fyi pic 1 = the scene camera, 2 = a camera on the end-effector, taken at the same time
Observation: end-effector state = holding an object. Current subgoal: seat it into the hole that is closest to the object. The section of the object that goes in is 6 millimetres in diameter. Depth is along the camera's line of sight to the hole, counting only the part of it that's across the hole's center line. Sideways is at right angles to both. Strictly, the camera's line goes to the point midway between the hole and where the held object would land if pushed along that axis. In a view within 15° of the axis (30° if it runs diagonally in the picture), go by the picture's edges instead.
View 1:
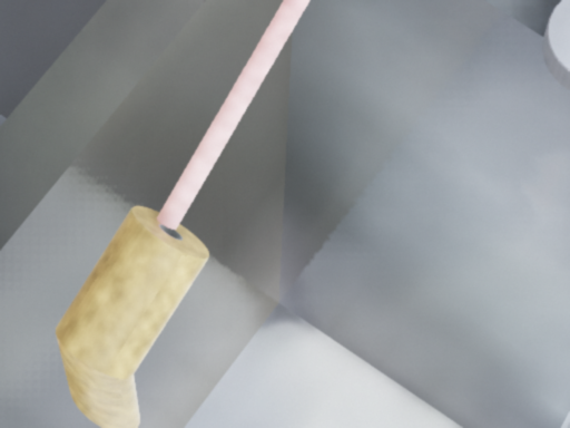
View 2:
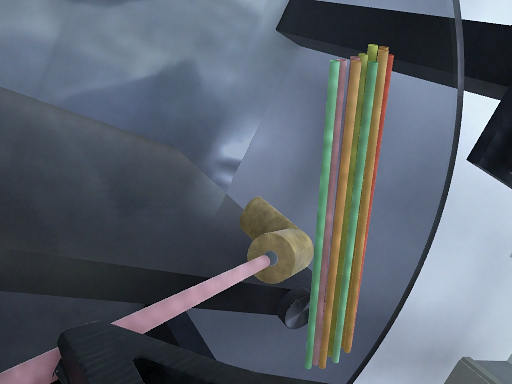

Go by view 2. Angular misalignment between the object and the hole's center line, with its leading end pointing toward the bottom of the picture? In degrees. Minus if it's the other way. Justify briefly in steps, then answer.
Leading end at [264, 261]
50 mm back along its center line: [219, 283]
If it were straight, that would be at [220, 278]
The difference has a component of 4.4 px toward the bottom of the picture
At about 2.72 px/mm, that's 4.4 / 2.72 = 1.6 mm
Its back end leans asin(1.6 / 50) = 2° that way, so its leading end points toward the top of the picture
Final answer: -2
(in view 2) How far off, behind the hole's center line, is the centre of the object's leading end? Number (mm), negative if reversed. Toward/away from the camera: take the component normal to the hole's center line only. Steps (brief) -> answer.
View 2: leading end at [264, 261], hole at [270, 258]
View 1: leading end at [166, 223], hole at [170, 232]
Let g be the gap along the axis, d the offset away from view 2's camera, and s the offset downward in view 2
s ≈ 0.3 mm
In view 2 it looks 3.3 mm out along the axis: 0.33 g + 0.94 d = 3.3
In view 1 it looks 1.3 mm out along the axis: 0.96 g + 0.21 d - 0.16 s = 1.3
Solving: g = 0.7 mm, d = 3.3 mm
Final answer: 3.3
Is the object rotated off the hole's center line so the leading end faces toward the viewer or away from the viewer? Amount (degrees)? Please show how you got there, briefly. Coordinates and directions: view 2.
If it were straight, the object would be seen about 20° from end-on
It's seen about 22° from end-on
Its back end leans 22 - 20 = 2° away from the viewer, so its leading end points toward the viewer
Final answer: 2 degrees toward
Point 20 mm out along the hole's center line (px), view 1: [210, 169]
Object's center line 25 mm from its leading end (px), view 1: [213, 143]
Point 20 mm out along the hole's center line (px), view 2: [256, 263]
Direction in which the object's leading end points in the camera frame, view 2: [0.35, -0.02, 0.94]
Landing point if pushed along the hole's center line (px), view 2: [264, 261]
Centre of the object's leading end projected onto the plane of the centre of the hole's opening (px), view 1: [165, 225]
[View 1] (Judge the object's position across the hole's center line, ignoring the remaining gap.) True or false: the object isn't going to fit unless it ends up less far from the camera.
True
